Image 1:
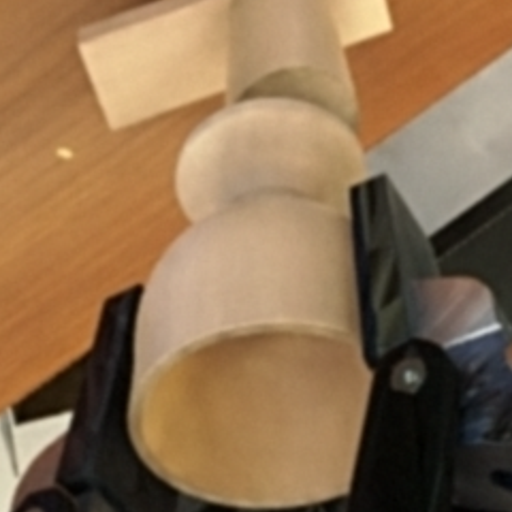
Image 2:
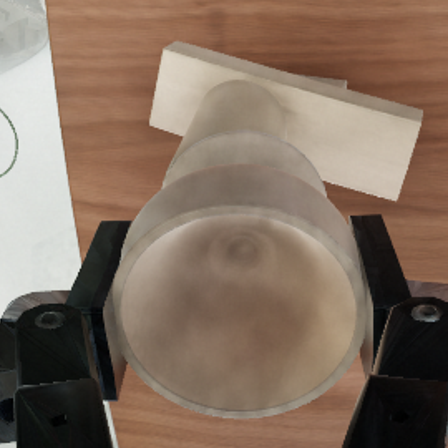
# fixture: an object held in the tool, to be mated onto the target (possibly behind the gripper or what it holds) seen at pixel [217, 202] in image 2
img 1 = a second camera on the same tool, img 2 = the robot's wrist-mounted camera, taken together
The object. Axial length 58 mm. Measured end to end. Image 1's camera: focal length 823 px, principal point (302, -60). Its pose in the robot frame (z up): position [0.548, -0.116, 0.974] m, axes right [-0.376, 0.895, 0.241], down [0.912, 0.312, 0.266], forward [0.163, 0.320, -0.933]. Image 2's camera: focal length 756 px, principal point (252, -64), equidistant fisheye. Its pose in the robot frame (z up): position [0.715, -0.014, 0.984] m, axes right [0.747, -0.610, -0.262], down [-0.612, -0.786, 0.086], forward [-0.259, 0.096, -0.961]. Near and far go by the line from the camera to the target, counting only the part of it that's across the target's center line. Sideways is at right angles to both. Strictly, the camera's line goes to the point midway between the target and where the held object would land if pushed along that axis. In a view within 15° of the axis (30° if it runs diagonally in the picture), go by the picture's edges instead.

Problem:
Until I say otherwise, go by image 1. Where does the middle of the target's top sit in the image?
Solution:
(294, 129)

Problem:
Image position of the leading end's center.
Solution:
(271, 170)

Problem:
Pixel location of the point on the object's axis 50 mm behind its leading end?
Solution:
(276, 380)

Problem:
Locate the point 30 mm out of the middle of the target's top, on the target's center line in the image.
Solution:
(330, 204)

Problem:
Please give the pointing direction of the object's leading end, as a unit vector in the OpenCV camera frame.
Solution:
[-0.05, -0.44, 0.89]

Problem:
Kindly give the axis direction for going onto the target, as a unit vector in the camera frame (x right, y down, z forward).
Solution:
[-0.24, -0.27, 0.93]

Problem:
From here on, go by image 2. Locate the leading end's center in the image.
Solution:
(243, 206)

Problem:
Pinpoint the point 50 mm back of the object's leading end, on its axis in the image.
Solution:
(238, 300)

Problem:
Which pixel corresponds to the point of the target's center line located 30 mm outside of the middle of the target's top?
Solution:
(177, 254)

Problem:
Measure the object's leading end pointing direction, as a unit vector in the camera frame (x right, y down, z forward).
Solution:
[0.01, -0.02, 1.00]

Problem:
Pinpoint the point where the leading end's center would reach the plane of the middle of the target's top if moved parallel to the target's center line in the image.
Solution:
(249, 197)

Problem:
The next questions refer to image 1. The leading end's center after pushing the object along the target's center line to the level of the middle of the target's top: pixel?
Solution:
(266, 157)

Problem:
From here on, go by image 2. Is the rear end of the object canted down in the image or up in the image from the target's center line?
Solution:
Up

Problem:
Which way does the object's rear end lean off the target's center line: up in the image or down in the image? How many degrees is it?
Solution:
Up, 4.2°

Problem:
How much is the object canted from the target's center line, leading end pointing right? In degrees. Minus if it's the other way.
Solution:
-14.7

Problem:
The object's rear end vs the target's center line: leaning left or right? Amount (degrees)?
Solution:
Right, 14.7°

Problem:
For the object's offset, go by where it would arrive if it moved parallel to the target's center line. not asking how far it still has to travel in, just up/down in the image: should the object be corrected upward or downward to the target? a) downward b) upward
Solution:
a

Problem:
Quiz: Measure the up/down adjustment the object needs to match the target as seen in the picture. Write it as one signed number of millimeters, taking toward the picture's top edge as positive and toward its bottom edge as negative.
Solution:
-2.4 mm
